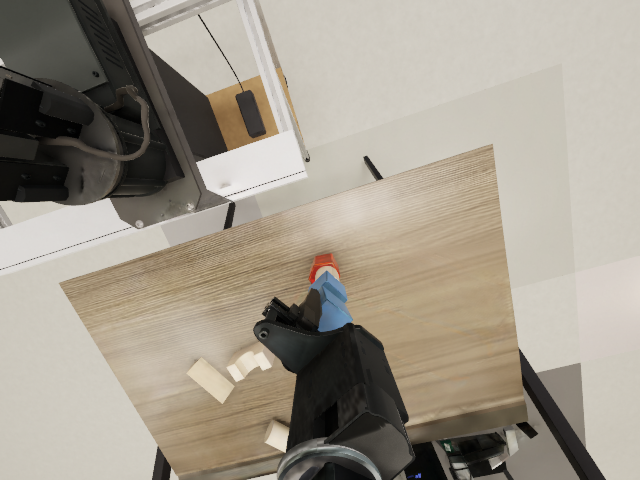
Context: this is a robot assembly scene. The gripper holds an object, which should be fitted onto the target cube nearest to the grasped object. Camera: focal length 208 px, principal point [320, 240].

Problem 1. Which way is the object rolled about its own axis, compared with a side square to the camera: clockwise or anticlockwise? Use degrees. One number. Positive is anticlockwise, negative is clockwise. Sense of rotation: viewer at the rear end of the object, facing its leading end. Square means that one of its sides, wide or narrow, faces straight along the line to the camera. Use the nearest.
+32.9
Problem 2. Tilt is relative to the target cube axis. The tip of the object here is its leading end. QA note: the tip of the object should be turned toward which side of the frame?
Right
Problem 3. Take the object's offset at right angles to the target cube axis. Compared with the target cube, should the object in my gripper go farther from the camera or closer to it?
It should go closer to the camera.
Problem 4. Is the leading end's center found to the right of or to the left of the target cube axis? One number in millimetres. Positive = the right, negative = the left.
-4
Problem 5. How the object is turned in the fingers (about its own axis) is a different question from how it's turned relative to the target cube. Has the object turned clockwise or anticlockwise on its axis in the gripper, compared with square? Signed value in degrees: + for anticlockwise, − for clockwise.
+0.1
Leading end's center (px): [323, 306]
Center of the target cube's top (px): [327, 300]
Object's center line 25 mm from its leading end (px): [327, 320]
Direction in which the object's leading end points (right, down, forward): [-0.12, -0.16, 0.98]
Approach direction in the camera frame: [0.02, -0.21, 0.98]
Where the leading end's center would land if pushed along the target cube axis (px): [323, 303]
